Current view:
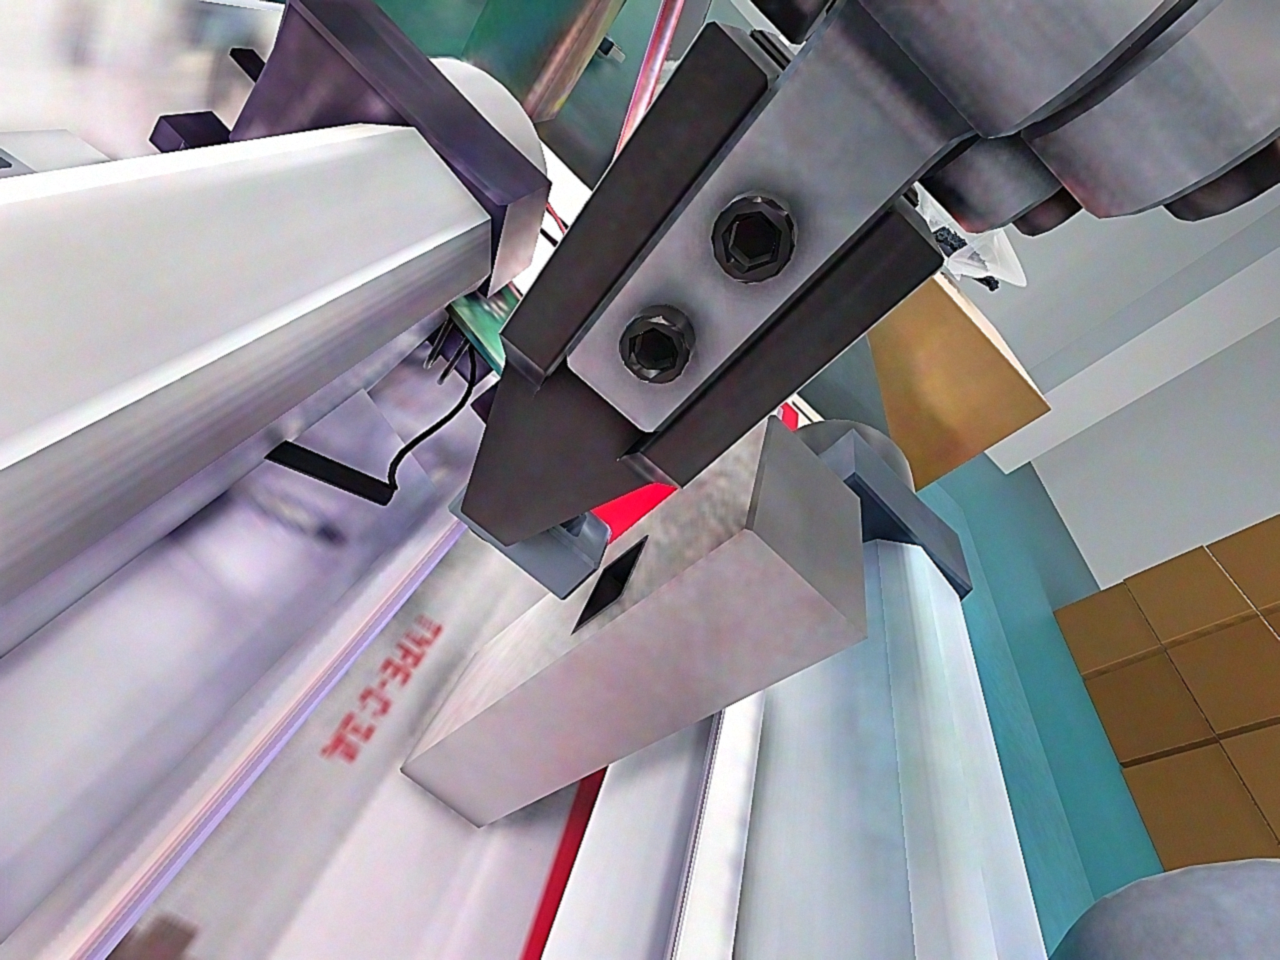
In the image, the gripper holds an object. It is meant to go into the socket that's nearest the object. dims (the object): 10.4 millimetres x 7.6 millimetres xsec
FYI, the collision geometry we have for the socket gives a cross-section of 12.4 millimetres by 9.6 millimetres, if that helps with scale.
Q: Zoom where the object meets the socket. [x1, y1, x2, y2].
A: [510, 530, 670, 690]
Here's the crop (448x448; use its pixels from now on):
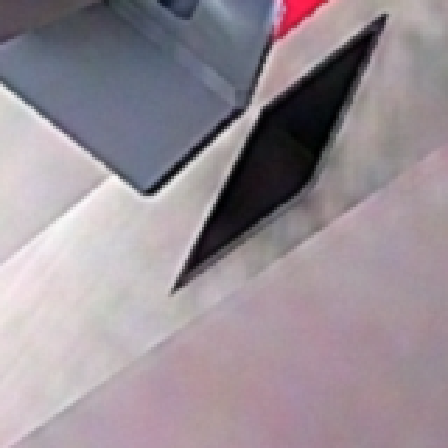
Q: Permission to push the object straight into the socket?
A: Not yet. Roll the object 9.3° clockwise, as seen from its back end. Then guide it straight in.
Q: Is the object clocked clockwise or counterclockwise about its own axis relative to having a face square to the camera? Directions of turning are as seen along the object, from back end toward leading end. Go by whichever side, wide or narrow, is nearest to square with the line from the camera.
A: Clockwise
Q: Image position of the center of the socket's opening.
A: (284, 146)
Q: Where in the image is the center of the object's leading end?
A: (225, 95)
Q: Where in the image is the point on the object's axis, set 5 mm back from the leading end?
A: (147, 32)
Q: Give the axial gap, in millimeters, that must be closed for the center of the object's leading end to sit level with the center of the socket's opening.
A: 3.9 mm
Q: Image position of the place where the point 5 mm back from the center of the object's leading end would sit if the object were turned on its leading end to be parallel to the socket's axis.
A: (148, 30)
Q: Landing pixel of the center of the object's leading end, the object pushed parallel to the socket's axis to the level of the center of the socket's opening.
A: (283, 145)
